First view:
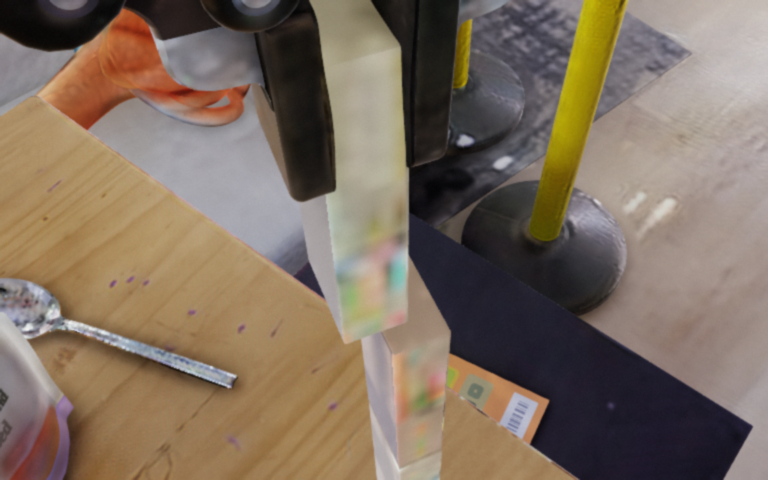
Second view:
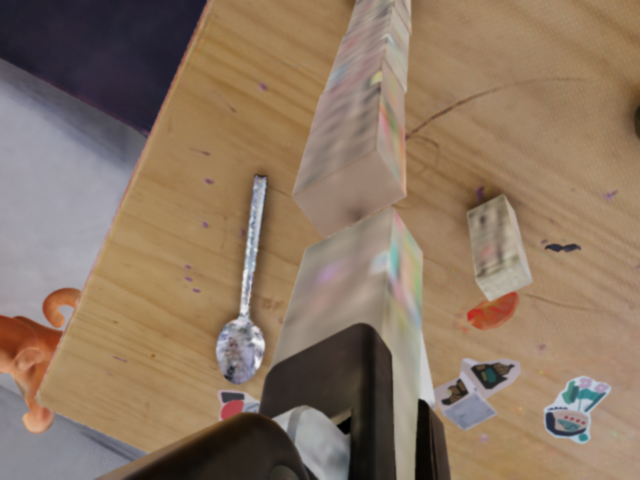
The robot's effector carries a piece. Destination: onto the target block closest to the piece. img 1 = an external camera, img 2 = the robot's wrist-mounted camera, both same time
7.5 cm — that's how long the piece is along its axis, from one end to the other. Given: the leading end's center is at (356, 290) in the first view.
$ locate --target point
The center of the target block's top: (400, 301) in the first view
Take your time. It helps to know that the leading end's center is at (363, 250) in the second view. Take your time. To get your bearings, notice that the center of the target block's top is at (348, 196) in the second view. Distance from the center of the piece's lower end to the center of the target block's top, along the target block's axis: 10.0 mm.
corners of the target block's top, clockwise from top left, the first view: (351, 272), (408, 251), (452, 332), (392, 356)
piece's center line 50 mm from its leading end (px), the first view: (342, 131)
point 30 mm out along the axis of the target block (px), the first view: (399, 226)
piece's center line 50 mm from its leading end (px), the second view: (343, 397)
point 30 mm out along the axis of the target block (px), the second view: (337, 263)
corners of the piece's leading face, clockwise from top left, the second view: (304, 248), (392, 204), (423, 253), (336, 292)
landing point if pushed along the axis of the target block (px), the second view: (365, 229)
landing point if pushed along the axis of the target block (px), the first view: (359, 312)
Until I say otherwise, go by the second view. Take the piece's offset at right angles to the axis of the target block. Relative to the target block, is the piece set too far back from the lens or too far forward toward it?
Too far back from the lens, 9 mm.
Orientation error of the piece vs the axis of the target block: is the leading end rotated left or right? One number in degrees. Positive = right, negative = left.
1
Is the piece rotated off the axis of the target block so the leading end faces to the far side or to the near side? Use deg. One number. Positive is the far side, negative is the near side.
0
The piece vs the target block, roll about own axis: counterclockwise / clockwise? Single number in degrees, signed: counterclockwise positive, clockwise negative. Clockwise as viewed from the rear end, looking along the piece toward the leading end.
-1
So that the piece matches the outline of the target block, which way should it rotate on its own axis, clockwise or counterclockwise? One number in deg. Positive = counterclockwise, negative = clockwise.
1
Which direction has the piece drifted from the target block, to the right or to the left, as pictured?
It has drifted to the right.
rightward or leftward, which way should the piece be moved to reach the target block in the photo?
leftward
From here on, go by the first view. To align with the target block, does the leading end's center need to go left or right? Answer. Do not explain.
right
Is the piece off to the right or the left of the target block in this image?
The left
